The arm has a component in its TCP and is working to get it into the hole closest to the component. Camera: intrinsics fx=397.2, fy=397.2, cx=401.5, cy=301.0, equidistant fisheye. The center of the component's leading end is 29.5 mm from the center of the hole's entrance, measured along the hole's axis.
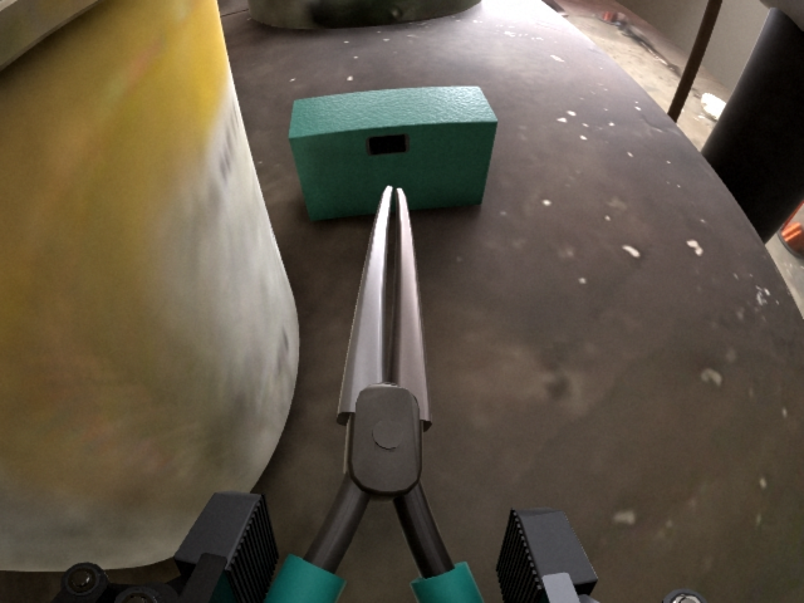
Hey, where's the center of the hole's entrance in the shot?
(387, 144)
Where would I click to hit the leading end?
(394, 189)
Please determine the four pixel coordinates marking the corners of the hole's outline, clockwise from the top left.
(367, 137), (407, 134), (407, 151), (369, 155)
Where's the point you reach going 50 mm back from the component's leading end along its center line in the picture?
(389, 303)
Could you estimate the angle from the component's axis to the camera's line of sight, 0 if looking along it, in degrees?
34°
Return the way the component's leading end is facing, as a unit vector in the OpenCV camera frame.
[0.01, -0.77, 0.64]
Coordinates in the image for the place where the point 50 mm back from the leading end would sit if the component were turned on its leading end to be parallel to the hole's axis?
(415, 320)
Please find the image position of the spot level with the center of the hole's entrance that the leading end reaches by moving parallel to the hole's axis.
(385, 139)
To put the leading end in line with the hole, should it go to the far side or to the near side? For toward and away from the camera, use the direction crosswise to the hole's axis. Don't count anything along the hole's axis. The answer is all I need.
Far side
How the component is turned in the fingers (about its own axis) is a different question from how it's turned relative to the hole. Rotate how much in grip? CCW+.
+11°
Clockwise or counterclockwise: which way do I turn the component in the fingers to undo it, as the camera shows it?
counterclockwise
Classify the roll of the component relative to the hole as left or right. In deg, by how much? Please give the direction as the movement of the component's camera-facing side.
Right, 14°
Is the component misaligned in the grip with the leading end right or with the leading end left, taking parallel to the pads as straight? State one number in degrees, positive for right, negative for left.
-1
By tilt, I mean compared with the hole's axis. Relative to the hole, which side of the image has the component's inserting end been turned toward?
Right
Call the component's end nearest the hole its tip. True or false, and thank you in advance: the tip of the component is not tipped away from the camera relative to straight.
False
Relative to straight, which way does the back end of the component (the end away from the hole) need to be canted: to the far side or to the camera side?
Far side
